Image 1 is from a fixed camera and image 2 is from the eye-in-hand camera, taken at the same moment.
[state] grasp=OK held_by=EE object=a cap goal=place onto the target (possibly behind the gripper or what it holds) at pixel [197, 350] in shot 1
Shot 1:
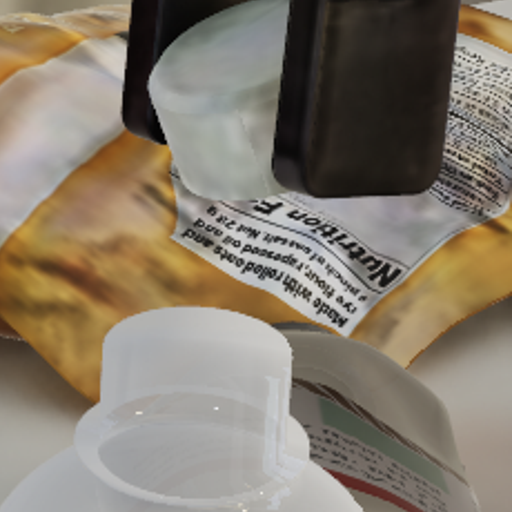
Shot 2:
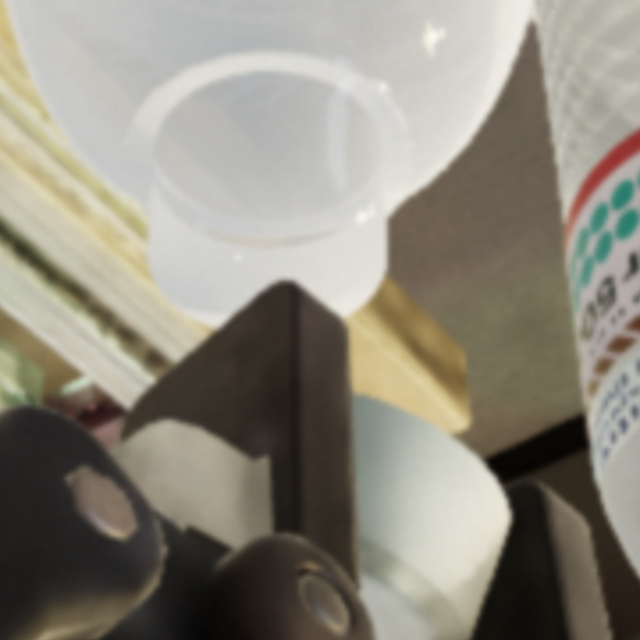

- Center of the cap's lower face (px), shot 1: (283, 141)
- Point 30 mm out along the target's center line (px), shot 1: (211, 137)
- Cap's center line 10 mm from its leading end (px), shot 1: (258, 73)
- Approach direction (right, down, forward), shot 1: [-0.02, 0.89, 0.45]
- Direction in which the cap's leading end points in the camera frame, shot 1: [0.34, 0.84, 0.43]
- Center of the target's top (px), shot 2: (267, 259)
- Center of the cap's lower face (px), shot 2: (363, 478)
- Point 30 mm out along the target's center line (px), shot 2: (266, 506)
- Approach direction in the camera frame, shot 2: [-0.01, -0.76, 0.64]
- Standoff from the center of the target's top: 29.2 mm
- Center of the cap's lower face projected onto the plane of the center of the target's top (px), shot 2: (355, 238)
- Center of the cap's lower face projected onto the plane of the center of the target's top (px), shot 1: (269, 348)
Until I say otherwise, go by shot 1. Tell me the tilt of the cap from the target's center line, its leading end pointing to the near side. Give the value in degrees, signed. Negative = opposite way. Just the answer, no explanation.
-3
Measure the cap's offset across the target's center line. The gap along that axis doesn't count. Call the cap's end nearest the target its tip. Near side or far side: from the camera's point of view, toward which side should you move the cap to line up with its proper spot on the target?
Near side
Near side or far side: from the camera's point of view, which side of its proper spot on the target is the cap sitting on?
Far side
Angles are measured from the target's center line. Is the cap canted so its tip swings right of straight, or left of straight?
Right
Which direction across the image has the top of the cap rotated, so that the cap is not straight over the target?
Left
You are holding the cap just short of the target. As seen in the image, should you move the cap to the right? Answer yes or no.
No
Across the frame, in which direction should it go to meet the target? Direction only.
left
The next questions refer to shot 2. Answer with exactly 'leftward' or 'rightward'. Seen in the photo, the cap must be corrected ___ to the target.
leftward
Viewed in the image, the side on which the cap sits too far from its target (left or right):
Right
